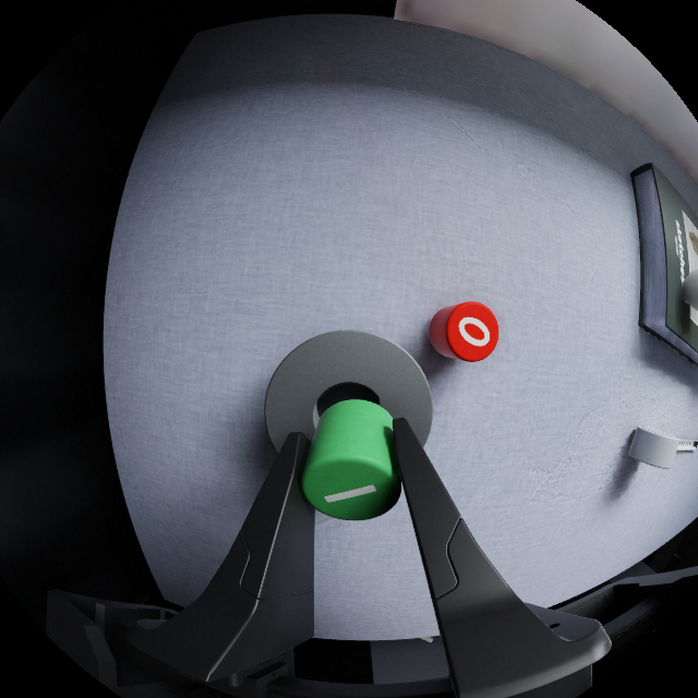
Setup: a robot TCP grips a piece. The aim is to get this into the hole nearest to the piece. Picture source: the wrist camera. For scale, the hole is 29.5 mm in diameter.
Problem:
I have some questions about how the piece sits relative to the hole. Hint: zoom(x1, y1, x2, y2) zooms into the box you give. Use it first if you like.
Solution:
zoom(270, 340, 480, 550)
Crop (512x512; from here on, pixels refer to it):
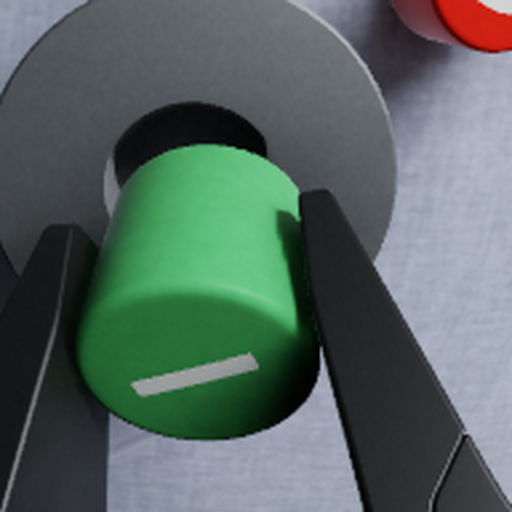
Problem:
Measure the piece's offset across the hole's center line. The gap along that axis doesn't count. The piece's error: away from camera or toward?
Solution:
Away from the camera.
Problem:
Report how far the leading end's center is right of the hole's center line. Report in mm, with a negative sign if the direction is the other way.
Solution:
2
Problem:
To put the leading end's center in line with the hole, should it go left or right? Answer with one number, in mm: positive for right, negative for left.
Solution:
-2
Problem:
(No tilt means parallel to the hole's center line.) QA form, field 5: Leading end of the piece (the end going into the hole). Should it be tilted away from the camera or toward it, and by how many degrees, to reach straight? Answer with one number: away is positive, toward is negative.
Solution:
17°
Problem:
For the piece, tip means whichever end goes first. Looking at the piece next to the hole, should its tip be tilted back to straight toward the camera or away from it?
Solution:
Its tip should be tilted back away from the camera.
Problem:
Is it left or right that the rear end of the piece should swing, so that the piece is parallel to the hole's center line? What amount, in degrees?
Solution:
Right, 7°
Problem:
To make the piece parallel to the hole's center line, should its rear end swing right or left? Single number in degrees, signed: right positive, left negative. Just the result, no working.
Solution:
7
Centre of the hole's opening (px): [192, 188]
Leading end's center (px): [211, 224]
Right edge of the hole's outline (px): [279, 180]
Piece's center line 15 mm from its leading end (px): [203, 293]
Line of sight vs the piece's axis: 37°
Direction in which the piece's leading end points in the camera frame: [0.09, -0.35, 0.93]
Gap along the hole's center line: 16 mm
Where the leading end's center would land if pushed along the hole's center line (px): [207, 192]
